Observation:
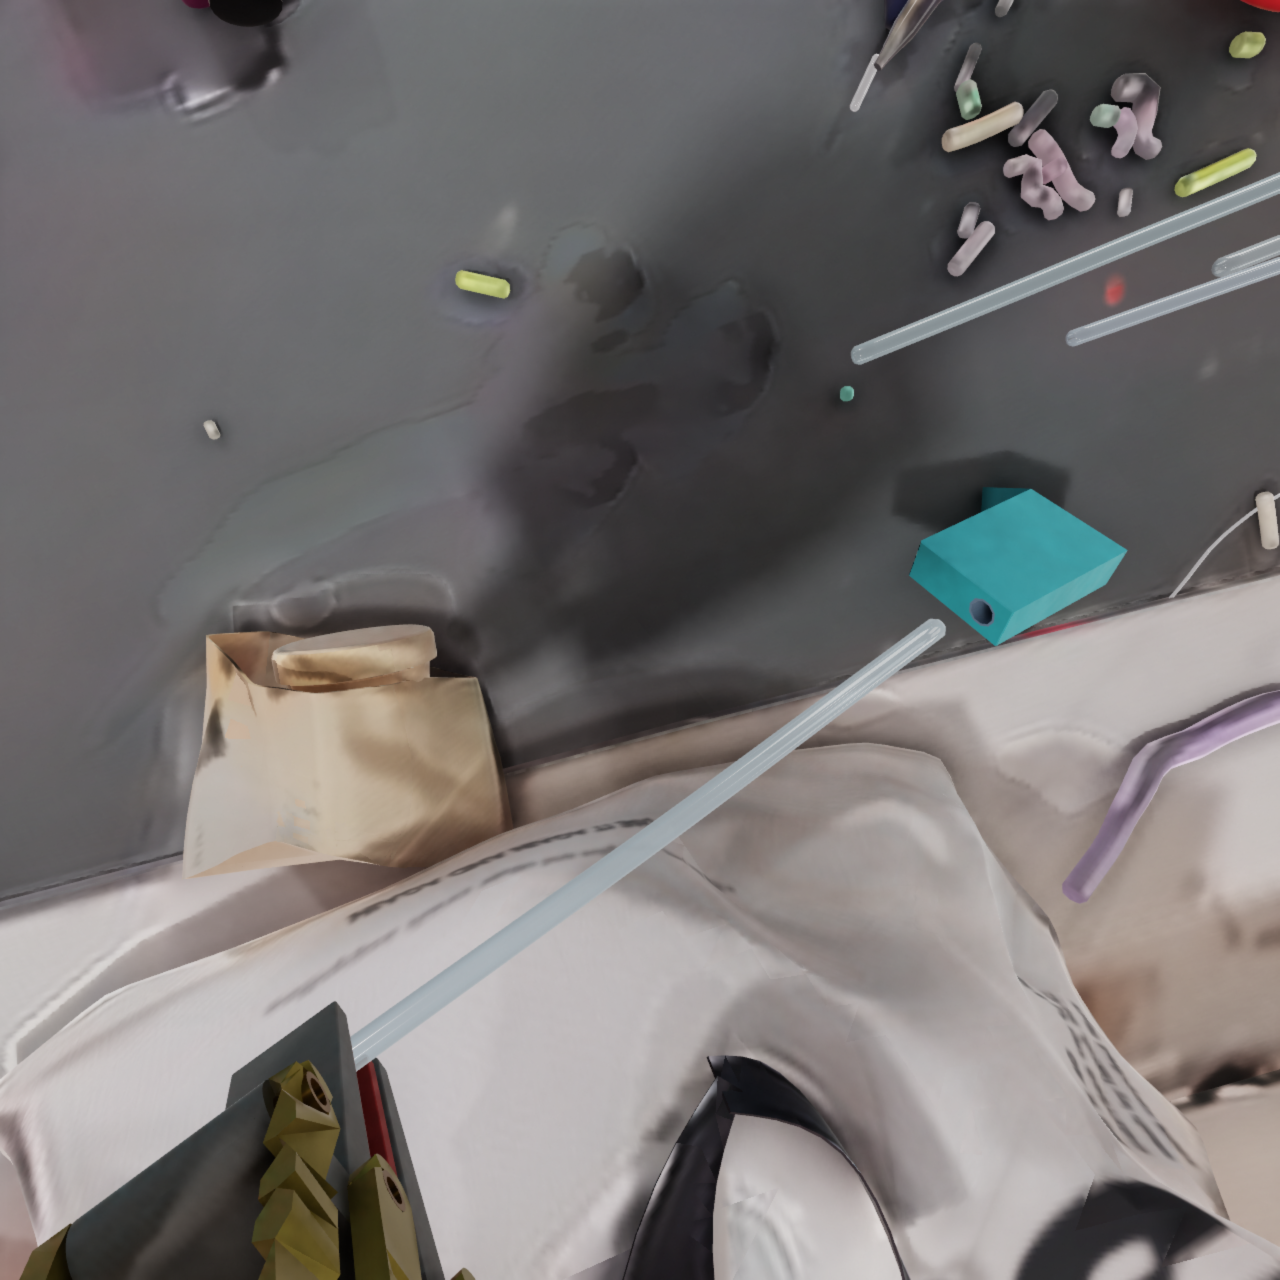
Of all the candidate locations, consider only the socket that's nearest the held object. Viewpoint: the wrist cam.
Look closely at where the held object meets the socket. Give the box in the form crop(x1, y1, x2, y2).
crop(830, 530, 1010, 710)
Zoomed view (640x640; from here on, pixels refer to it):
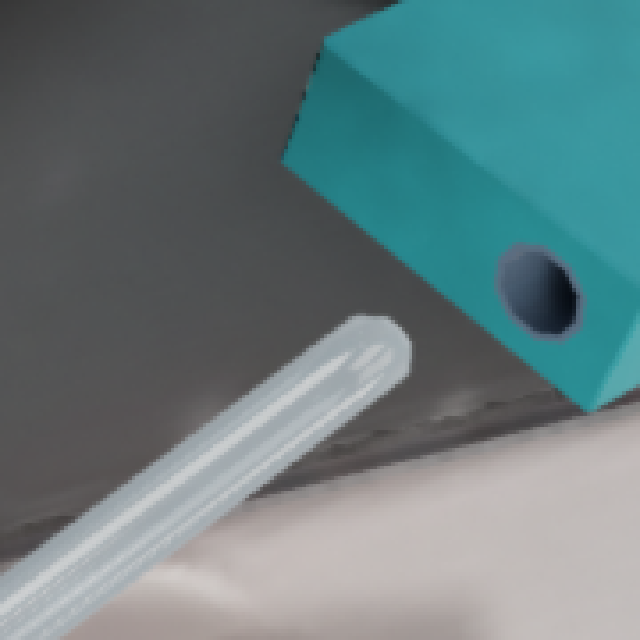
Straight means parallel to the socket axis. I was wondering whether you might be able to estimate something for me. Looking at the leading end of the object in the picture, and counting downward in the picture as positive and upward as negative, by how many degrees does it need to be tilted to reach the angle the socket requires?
+7°
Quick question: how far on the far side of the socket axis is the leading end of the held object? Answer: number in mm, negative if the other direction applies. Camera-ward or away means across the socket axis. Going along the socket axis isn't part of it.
-1.3
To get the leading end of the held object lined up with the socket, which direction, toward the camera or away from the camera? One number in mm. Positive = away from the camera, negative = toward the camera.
+1.3
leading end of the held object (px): (393, 336)
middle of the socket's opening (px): (539, 293)
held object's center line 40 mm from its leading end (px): (68, 579)
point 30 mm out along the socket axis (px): (288, 427)
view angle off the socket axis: 48 degrees
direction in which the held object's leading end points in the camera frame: [0.80, -0.50, 0.34]
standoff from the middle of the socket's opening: 16.9 mm
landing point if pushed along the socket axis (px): (532, 262)
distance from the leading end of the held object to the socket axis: 2.9 mm
